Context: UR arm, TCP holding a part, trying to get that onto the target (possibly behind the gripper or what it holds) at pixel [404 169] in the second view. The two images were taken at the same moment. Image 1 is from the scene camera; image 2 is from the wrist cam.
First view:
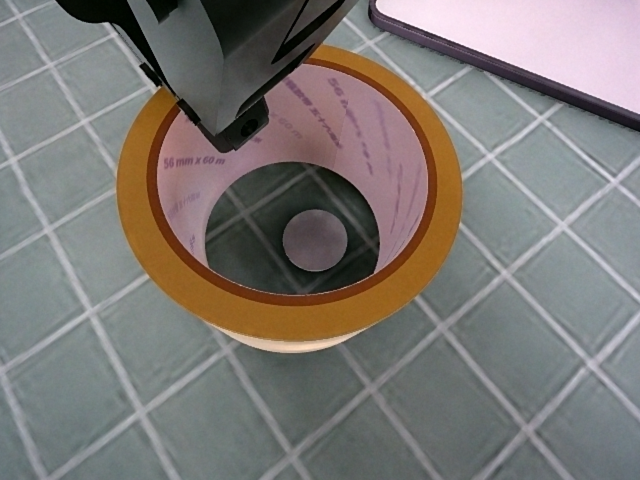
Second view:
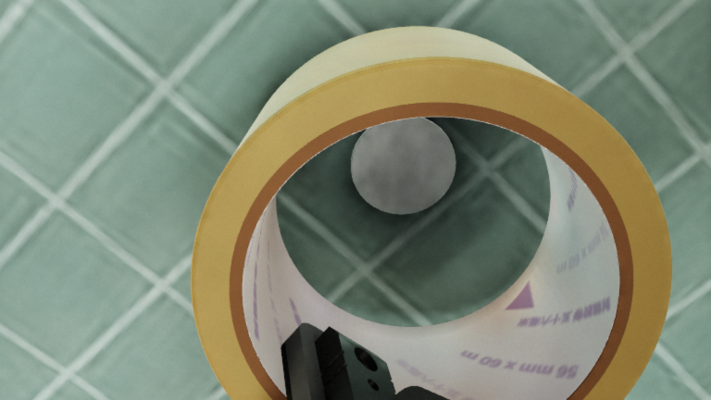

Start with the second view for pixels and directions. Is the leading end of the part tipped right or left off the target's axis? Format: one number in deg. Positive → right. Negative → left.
1
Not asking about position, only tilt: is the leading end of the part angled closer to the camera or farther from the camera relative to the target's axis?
farther
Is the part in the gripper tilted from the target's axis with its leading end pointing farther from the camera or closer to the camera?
farther
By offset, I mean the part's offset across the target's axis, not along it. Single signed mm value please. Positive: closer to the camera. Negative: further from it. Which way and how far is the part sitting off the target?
-8.9
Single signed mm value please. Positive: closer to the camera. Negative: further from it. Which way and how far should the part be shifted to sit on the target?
8.9
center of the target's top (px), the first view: (315, 237)
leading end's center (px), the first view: (294, 235)
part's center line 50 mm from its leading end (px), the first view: (297, 171)
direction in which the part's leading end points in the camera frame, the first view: [-0.09, 0.36, 0.93]
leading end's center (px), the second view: (412, 205)
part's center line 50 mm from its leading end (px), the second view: (428, 291)
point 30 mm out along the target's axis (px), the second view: (415, 216)
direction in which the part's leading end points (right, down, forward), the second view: [0.01, -0.34, 0.94]
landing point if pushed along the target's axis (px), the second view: (410, 198)
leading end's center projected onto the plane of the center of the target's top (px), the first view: (295, 239)
